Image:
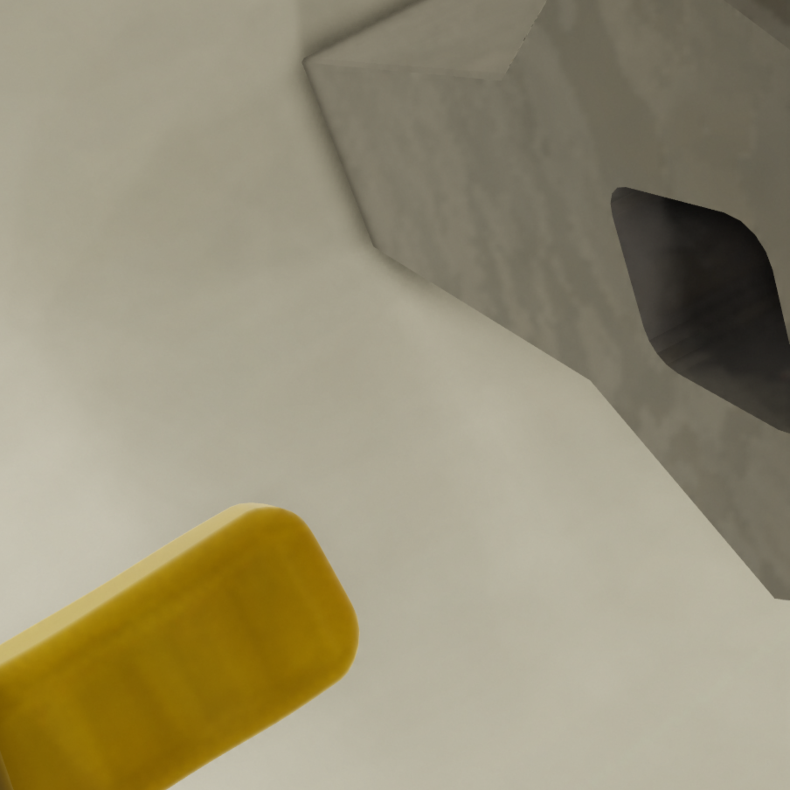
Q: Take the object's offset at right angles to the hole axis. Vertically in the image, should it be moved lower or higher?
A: Higher
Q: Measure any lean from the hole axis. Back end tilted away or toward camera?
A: toward
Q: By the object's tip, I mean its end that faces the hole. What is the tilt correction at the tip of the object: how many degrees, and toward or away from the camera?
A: 4° toward the camera
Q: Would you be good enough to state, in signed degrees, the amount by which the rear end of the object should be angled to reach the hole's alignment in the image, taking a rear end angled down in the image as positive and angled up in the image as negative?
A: -3°
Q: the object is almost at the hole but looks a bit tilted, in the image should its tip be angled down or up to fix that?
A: its tip should be angled down.
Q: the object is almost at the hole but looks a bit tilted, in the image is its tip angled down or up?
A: its tip is angled up.
